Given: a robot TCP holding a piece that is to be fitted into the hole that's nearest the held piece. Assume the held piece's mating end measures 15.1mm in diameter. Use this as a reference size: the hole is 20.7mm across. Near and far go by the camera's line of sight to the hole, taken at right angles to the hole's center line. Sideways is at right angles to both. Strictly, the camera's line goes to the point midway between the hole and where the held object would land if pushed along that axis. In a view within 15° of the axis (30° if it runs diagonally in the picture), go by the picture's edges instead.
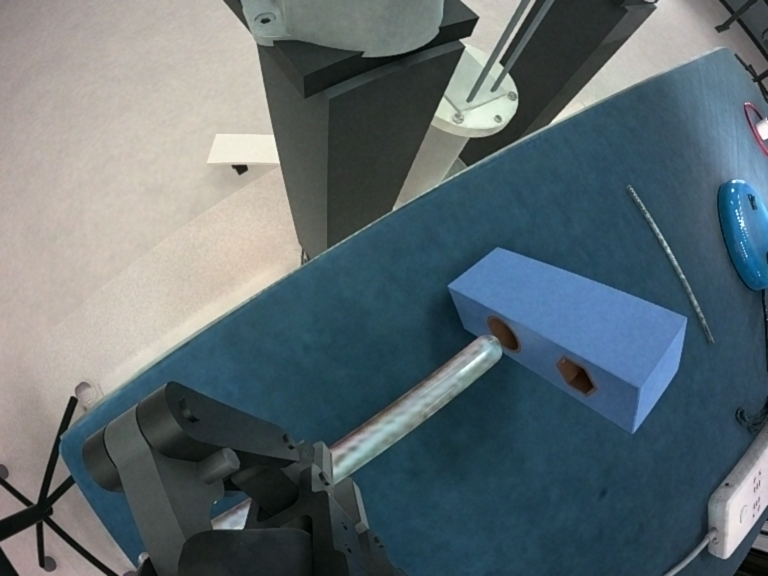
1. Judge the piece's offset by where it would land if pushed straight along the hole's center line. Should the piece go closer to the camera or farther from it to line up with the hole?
Farther
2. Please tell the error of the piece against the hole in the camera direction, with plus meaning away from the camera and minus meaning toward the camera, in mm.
-3 mm
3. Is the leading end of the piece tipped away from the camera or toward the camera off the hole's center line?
Away
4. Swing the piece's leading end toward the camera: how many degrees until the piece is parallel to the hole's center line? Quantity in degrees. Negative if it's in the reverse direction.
5
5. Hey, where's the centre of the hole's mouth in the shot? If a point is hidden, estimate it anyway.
[503, 334]
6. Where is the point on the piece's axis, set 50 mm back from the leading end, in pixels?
[420, 403]
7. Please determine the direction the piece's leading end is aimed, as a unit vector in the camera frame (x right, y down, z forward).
[0.80, -0.52, 0.29]
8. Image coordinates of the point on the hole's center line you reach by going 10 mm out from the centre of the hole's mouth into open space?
[490, 346]
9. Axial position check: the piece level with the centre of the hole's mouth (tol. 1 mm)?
No
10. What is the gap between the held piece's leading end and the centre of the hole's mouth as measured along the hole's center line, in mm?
6 mm
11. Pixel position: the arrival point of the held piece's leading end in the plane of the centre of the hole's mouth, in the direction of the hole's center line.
[506, 333]
